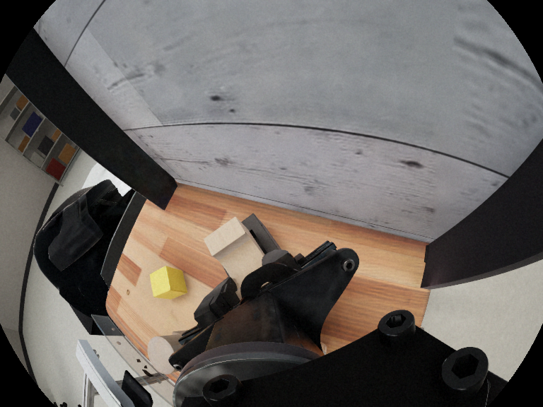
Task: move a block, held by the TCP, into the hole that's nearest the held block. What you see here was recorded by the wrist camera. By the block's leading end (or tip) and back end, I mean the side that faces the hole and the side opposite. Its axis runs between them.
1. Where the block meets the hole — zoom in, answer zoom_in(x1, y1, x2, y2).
zoom_in(210, 170, 370, 330)
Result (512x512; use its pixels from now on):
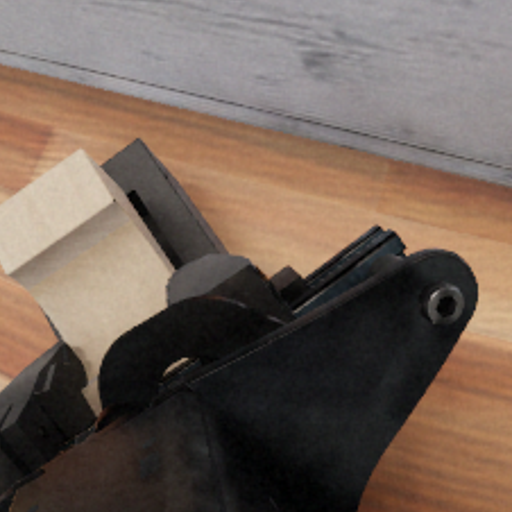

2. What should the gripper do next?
Tilt the block's back end 5° further from the camera, pivoting on its leading end. Then slide it straight in.

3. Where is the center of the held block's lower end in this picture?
(135, 315)

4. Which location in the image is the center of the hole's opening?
(144, 319)

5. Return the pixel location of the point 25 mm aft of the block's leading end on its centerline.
(101, 299)

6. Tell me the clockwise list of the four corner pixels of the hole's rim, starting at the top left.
(40, 257), (134, 189), (269, 387), (158, 460)

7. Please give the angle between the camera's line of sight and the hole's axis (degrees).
22°

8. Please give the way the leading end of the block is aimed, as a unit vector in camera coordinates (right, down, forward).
[0.20, 0.42, 0.88]

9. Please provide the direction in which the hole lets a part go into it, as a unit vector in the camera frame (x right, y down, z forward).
[0.27, 0.43, 0.86]
